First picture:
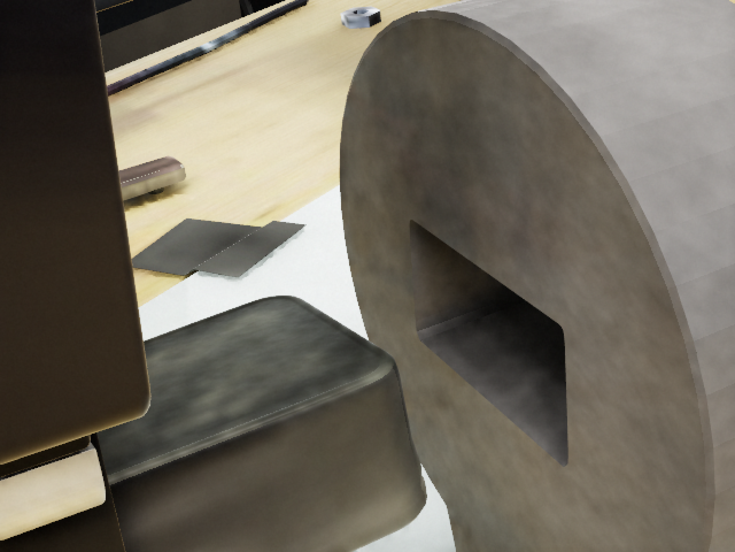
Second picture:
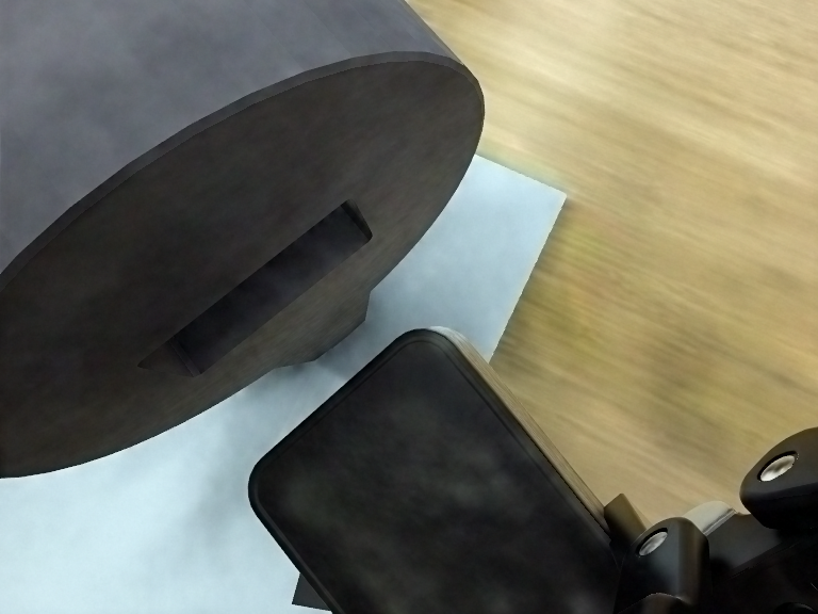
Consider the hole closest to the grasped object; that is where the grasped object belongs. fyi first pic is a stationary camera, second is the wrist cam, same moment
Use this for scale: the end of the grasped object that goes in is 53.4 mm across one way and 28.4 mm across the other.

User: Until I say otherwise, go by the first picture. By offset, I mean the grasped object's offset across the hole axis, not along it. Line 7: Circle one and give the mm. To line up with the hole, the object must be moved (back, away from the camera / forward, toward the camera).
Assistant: Forward, toward the camera, 0.7 mm
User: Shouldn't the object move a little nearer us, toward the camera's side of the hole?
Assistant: Yes
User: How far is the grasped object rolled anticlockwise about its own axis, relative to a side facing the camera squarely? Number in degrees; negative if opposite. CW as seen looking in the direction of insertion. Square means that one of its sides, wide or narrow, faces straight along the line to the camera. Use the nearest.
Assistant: -28
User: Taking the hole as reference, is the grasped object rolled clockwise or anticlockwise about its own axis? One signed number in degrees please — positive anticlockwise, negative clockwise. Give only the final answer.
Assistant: 10
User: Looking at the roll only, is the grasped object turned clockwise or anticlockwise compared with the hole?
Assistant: Anticlockwise
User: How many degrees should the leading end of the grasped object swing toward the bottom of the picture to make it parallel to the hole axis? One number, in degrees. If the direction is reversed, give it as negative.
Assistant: 1
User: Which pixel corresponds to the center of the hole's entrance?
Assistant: (481, 334)
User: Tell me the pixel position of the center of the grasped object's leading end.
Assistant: (362, 388)
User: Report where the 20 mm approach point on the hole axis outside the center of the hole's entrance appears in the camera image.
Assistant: (392, 368)
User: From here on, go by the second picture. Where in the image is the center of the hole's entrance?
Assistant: (267, 295)
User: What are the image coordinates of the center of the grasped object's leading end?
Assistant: (343, 389)
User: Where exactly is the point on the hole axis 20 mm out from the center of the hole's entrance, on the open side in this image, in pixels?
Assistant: (322, 365)
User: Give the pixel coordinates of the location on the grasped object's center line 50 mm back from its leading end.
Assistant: (498, 579)
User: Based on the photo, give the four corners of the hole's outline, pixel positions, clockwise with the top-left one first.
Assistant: (130, 369), (355, 193), (373, 237), (196, 377)
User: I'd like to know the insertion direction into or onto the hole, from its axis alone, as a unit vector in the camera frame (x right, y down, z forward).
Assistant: [-0.63, -0.76, 0.17]
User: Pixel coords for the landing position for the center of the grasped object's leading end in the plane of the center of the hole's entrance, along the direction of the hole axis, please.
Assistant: (271, 295)
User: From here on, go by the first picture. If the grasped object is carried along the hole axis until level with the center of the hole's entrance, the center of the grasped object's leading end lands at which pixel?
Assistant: (483, 342)
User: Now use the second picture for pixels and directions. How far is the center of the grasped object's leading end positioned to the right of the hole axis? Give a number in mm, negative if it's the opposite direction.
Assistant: 0.6
